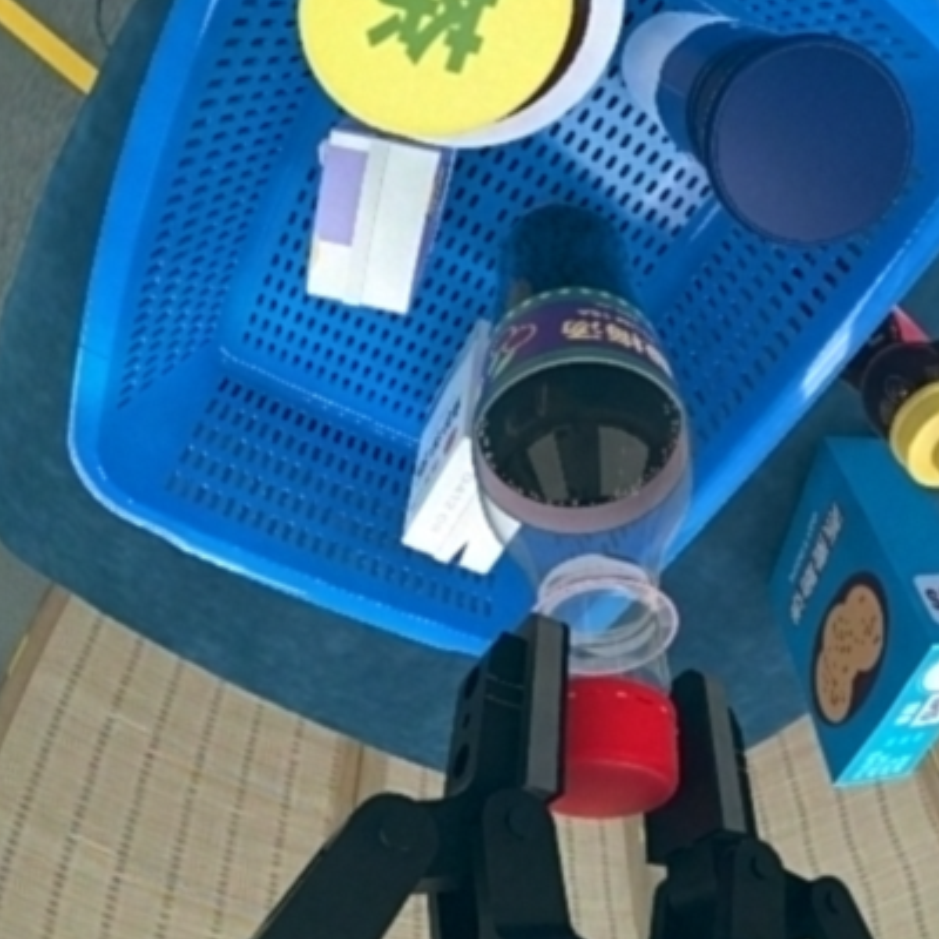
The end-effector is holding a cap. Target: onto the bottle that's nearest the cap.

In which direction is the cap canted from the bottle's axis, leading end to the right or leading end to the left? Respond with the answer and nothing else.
Right

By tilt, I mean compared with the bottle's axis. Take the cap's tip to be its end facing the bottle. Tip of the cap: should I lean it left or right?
Left.

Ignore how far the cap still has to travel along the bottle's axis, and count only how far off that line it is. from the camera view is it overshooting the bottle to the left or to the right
to the left

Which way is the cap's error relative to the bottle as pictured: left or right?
Left

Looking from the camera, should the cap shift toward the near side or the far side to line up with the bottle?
Near side

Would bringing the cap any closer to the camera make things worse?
No
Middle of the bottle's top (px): (609, 694)
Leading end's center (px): (598, 717)
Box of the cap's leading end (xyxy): [521, 676, 674, 752]
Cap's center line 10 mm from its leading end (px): (598, 761)
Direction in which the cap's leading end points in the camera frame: [-0.01, -0.59, 0.81]
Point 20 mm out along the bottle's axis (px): (620, 782)
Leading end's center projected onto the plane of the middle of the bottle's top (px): (596, 703)
